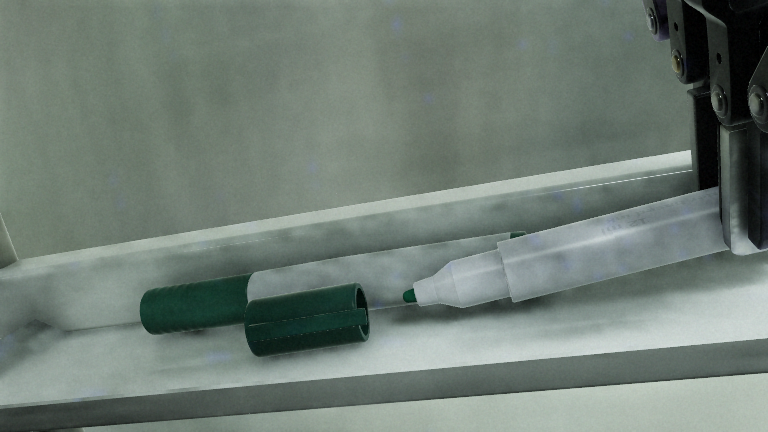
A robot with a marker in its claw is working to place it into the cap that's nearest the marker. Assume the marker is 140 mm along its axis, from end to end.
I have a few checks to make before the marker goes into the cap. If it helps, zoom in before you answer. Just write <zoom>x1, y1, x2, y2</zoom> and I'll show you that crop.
<zoom>300, 210, 510, 420</zoom>
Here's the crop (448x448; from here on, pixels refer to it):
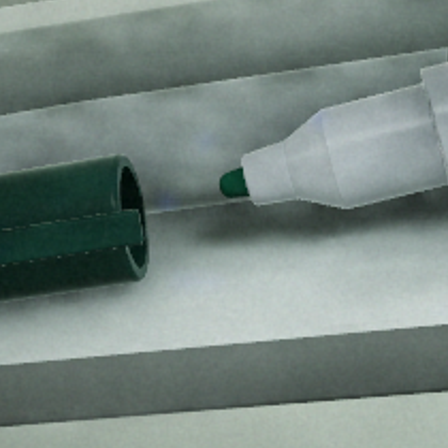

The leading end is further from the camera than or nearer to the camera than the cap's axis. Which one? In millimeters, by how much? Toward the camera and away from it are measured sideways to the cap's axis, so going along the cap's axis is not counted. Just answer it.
Further, 1.3 mm

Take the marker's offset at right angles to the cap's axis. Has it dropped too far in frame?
No

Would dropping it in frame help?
Yes

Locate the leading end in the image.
(220, 187)

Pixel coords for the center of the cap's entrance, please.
(133, 216)

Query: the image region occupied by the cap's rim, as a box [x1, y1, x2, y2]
[120, 166, 146, 268]

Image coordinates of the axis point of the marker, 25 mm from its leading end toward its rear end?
(399, 142)

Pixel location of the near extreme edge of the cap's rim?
(122, 218)

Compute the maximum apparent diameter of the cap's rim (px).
103 px

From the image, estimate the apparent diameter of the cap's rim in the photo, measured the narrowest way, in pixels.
22 px

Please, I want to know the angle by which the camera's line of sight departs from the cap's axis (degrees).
78°

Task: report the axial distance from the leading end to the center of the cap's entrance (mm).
12.2 mm

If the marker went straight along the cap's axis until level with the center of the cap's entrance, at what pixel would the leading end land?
(133, 201)

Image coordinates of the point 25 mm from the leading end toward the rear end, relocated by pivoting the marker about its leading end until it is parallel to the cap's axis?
(403, 158)
